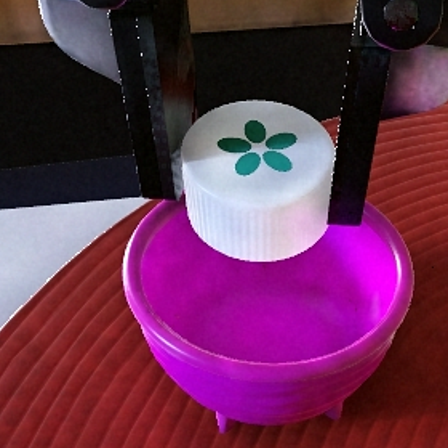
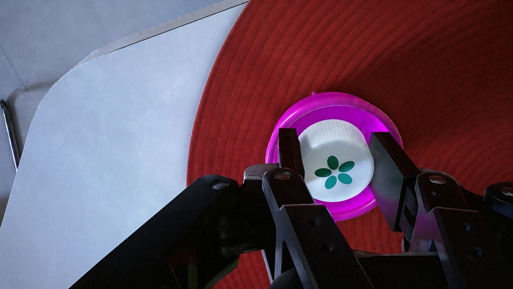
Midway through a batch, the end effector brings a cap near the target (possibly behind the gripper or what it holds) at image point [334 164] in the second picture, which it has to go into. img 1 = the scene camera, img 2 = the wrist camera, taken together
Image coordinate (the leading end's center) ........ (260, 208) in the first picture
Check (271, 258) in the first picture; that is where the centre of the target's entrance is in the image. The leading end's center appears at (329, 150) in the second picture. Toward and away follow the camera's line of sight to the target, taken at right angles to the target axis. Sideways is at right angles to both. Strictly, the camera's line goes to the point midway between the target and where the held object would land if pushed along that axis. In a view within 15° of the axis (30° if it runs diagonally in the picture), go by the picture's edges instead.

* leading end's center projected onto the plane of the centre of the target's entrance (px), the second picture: (327, 145)
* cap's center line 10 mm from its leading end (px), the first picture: (259, 172)
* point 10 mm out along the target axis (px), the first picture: (271, 220)
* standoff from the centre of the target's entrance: 0.49 cm
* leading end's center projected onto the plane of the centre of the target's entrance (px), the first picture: (260, 226)

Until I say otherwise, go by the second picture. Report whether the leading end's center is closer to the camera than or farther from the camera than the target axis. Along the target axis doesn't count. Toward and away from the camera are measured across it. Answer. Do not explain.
closer

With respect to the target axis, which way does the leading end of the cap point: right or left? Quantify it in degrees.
2.2 deg right

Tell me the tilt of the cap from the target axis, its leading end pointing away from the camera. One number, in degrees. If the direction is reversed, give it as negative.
-5.8
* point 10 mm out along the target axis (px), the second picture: (338, 176)
